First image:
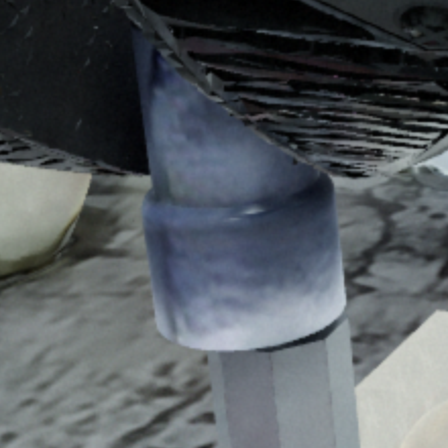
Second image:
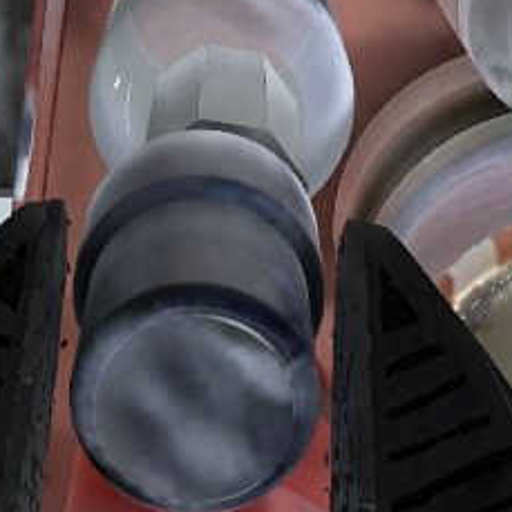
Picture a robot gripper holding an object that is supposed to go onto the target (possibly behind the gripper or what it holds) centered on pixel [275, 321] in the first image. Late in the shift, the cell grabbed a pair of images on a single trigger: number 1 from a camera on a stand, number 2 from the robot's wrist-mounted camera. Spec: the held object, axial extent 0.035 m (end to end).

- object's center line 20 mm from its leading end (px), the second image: [197, 328]
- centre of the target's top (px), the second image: [219, 204]

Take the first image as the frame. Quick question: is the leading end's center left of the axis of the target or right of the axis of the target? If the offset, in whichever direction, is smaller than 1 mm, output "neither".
left
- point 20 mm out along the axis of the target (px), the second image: [218, 281]

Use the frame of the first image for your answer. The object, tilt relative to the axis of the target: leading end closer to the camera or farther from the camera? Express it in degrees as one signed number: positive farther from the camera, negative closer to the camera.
+0.6
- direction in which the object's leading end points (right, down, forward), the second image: [0.04, -0.34, 0.94]
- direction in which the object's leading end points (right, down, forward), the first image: [0.08, 0.96, 0.26]

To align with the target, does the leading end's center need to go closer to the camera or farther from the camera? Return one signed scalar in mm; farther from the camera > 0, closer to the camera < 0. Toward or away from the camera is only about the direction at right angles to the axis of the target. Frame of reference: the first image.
+2

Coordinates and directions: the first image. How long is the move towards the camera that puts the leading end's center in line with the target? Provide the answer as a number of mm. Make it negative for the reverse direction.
-2
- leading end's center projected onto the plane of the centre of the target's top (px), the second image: [201, 233]
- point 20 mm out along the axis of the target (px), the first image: [257, 152]
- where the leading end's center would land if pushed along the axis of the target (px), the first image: [254, 331]
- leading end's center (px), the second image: [200, 242]
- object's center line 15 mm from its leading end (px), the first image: [236, 181]
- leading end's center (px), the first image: [251, 309]
